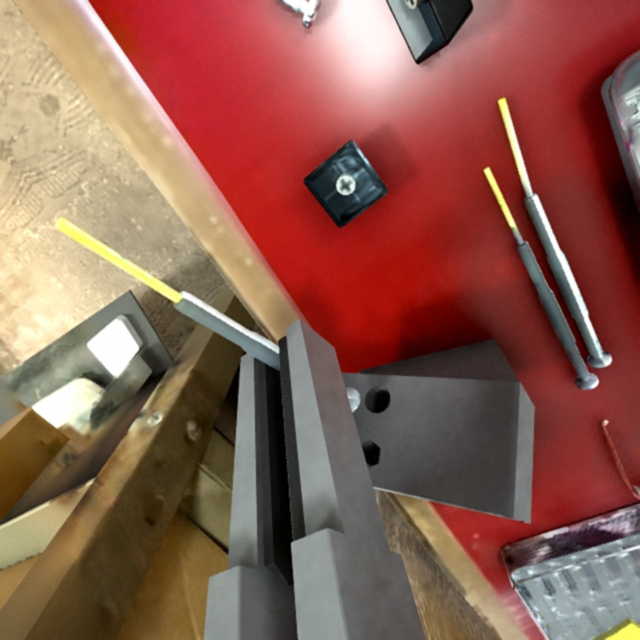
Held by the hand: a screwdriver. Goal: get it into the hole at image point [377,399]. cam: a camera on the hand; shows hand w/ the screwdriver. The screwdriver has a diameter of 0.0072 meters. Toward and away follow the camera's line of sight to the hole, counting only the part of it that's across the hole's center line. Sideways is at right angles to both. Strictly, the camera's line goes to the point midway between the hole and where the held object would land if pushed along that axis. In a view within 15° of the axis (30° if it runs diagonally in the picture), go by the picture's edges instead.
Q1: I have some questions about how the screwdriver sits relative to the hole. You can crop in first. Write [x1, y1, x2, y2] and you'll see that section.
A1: [310, 350, 420, 460]
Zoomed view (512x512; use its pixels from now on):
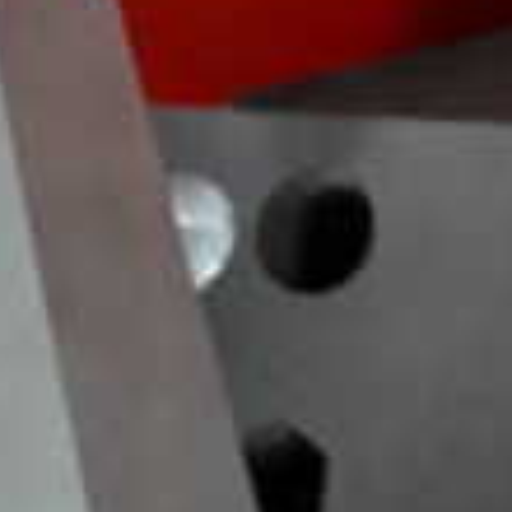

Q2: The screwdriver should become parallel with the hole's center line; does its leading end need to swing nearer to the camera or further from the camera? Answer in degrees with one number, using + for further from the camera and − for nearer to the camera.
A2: 5.6

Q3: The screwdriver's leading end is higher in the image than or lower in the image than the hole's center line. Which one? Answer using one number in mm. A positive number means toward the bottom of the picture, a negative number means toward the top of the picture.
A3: 4.3

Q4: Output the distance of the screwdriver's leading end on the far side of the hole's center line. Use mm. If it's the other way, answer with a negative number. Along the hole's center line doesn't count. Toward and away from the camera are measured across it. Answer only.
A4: 3.9

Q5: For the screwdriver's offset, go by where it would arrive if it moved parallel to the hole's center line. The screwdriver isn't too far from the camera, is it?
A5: Yes, it is.

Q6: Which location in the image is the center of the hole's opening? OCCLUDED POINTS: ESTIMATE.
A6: (313,230)

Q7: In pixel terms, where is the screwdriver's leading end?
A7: (186,239)

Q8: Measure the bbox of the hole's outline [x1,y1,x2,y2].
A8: [255, 168, 373, 294]

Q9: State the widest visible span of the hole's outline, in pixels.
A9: 132

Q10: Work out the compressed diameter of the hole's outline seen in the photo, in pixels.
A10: 114

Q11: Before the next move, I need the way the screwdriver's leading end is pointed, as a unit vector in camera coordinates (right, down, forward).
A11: [0.58, 0.45, 0.67]

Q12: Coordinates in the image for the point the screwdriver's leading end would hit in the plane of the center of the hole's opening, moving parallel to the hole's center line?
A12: (229,263)

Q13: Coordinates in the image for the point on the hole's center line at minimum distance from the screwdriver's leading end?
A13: (273,205)
